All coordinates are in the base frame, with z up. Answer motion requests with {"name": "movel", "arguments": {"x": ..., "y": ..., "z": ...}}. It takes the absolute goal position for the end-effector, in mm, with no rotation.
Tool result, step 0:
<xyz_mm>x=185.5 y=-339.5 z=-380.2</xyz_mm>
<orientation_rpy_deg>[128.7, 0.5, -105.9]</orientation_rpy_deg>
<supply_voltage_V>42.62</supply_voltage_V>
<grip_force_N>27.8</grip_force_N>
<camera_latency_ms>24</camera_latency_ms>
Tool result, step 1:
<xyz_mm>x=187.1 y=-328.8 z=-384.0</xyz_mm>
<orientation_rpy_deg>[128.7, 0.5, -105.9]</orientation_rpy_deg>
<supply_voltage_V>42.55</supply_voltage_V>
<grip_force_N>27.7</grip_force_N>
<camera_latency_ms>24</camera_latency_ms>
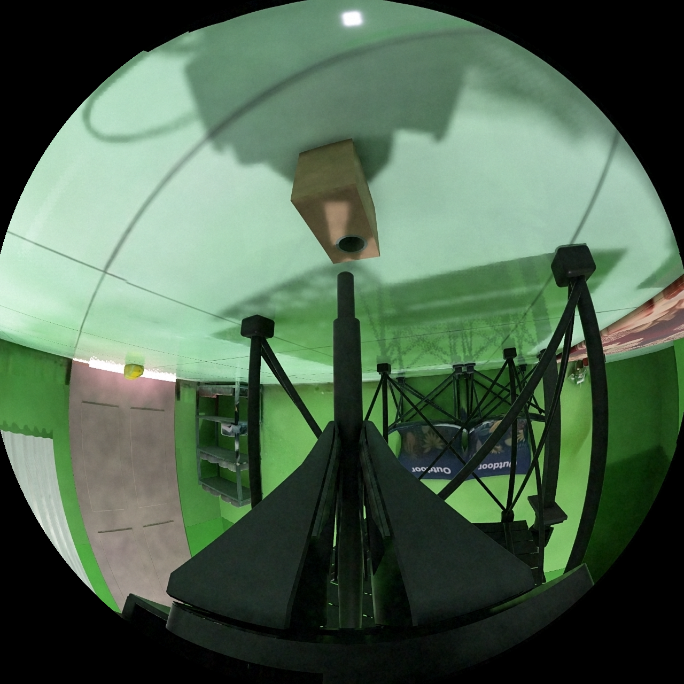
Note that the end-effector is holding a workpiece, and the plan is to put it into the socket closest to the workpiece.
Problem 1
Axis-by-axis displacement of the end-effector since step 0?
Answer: x=1.6 y=10.7 z=-3.8
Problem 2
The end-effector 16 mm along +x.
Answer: {"name": "movel", "arguments": {"x": 203.1, "y": -328.8, "z": -384.0}}
